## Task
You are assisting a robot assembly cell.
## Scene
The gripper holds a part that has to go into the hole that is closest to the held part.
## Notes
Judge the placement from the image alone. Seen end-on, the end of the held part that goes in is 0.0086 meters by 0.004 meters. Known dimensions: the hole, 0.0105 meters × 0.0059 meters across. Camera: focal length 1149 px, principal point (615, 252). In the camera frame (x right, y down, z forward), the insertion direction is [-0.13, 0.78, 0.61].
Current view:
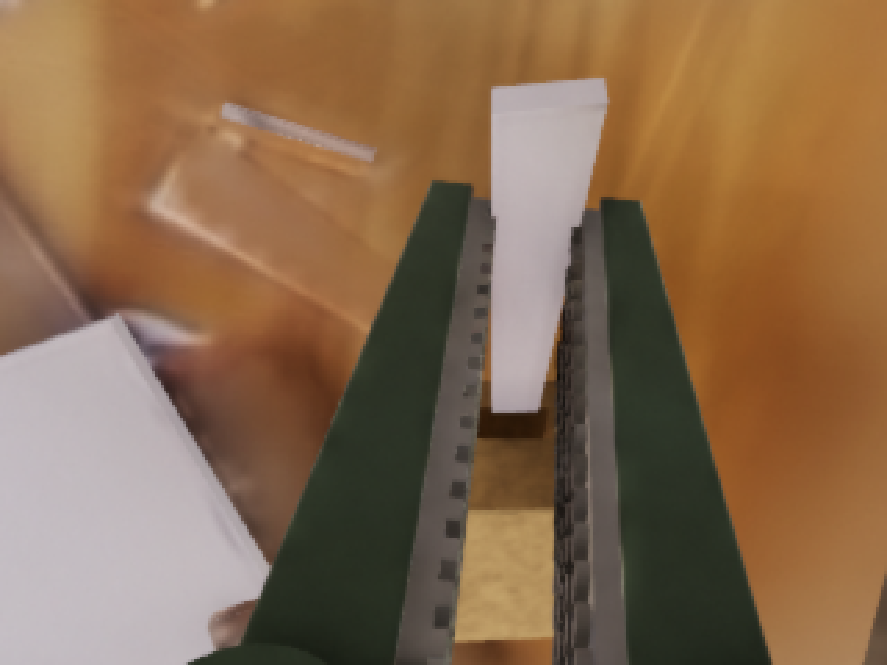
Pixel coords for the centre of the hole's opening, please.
(512, 423)
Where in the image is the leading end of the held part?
(514, 401)
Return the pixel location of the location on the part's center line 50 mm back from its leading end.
(540, 133)
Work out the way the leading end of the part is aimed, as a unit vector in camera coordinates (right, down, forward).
[-0.12, 0.66, 0.74]
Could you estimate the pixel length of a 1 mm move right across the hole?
7.2
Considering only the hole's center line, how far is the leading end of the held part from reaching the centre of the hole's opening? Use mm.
5 mm
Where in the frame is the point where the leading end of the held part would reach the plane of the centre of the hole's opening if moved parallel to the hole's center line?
(512, 424)
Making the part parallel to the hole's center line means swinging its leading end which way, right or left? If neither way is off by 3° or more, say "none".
none
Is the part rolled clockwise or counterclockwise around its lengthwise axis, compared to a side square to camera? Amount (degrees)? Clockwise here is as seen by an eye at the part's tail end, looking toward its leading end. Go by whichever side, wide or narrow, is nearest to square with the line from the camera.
Counterclockwise, 5.8°
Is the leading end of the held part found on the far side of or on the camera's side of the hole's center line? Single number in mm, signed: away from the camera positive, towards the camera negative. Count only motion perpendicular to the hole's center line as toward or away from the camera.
0
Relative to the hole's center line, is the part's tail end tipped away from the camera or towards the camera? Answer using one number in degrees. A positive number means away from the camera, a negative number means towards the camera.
-10.6
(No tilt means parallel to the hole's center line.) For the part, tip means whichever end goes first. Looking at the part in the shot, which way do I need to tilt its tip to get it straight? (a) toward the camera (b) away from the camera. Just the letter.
a
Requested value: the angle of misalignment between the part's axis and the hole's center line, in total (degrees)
10.6°
